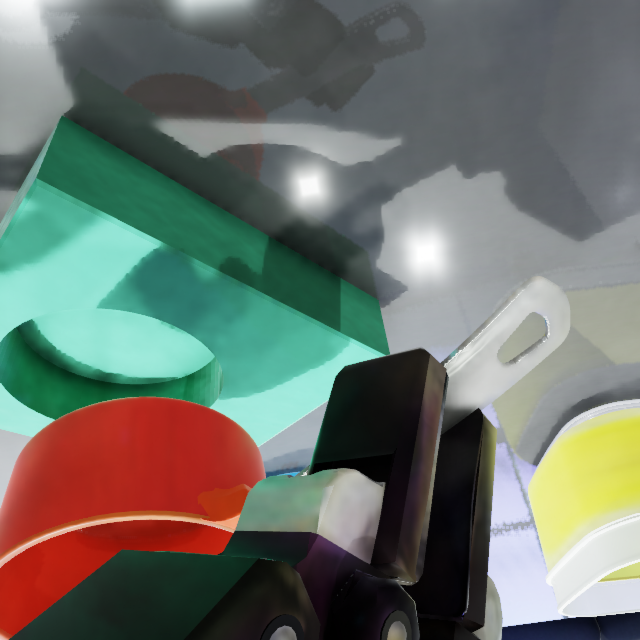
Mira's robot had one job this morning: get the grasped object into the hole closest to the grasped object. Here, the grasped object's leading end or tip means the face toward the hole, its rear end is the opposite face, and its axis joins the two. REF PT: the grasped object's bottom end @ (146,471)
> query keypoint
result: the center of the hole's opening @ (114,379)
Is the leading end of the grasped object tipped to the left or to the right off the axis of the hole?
Left
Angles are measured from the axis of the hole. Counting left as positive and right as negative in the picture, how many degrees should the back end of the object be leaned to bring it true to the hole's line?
2.3°
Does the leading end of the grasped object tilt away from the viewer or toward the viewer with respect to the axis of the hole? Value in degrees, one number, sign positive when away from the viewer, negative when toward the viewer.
11.6
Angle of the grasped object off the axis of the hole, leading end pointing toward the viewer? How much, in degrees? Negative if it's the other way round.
-11.6
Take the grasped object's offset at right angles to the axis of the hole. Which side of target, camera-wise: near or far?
Near.
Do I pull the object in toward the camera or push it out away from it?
Push it out away from the camera, 9 mm.
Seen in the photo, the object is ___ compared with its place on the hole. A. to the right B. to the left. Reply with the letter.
A
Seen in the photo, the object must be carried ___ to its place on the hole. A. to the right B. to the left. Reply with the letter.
B
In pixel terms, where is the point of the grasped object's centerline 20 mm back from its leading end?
(141,543)
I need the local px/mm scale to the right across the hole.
3.5
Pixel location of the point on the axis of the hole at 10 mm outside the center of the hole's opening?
(109,408)
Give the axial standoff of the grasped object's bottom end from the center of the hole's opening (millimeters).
33 mm
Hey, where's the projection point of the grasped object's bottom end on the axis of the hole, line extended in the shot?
(95,484)
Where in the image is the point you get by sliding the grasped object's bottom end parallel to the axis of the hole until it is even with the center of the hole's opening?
(158,366)
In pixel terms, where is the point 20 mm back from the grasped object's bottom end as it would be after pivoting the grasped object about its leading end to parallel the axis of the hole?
(136,551)
